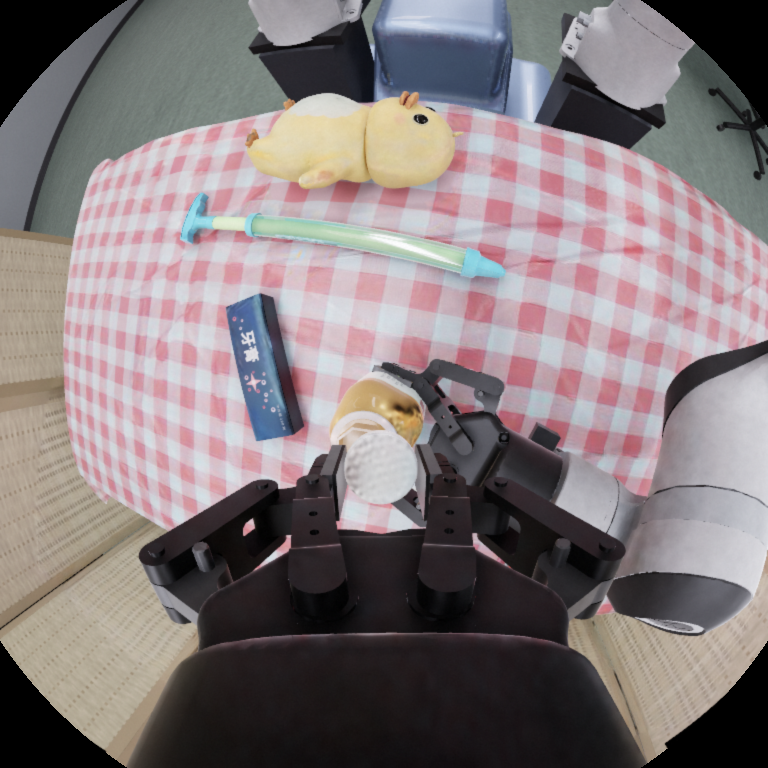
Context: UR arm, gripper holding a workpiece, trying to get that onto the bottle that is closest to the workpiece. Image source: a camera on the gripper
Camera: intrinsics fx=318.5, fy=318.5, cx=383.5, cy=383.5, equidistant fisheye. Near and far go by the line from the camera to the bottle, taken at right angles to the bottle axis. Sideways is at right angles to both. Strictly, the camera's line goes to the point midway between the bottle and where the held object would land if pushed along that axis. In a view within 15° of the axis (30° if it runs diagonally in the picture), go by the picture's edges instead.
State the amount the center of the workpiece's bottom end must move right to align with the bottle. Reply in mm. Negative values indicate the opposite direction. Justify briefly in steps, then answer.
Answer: Leading end at (380, 464), bottle at (360, 452)
Gap along the axis ≈ 14.4 mm
Pushed straight on, it lands at (384, 454)
Its miss has a component of 23.0 px right
Scale that way ≈ 1.8 px/mm
Offset = 23.0 / 1.8 = 12.8 mm
Answer: -12.8
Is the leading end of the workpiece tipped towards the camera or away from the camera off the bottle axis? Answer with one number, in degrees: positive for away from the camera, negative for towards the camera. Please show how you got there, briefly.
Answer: If it were straight, the workpiece would be seen about 25° from end-on
It's seen about 10° from end-on
Its rear end leans 25 - 10 = 15° towards the camera, so its leading end points away from the camera
Answer: 15
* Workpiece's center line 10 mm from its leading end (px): (380, 468)
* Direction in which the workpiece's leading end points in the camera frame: [-0.01, 0.07, 1.00]
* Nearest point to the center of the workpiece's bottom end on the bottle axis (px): (354, 462)
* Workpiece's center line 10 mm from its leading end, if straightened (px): (377, 472)
